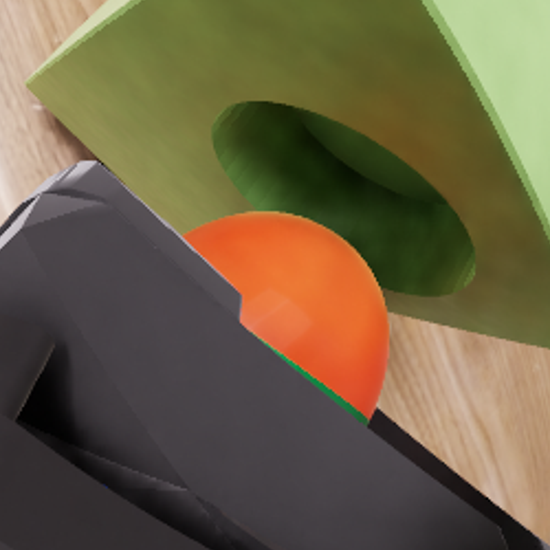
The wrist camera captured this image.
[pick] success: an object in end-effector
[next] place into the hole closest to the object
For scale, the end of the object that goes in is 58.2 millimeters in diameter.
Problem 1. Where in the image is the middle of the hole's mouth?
x=335, y=211
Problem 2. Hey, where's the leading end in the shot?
x=332, y=238
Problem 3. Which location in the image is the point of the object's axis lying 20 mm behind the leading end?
x=281, y=310
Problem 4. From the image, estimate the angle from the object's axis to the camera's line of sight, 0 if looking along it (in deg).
73°
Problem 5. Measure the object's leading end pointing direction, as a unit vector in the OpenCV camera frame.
[0.61, -0.74, 0.27]
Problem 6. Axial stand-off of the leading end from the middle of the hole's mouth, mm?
1.0 mm
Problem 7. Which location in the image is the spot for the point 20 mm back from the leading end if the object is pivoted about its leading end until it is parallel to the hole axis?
x=285, y=311
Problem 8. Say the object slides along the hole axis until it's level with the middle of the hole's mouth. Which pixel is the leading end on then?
x=335, y=235
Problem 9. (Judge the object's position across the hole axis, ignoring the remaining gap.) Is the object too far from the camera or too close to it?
Too far from the camera, by 11.4 mm.
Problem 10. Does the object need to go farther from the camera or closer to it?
Closer to the camera, by 11.4 mm.
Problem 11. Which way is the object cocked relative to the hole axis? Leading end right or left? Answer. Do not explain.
right
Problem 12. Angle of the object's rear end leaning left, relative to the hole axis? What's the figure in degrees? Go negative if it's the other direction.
2
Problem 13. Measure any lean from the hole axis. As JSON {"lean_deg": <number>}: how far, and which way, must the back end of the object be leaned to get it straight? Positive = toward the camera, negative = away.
{"lean_deg": 4}
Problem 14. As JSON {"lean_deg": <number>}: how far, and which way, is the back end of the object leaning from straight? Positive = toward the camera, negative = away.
{"lean_deg": -4}
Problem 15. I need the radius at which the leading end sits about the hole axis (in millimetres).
11.7 mm
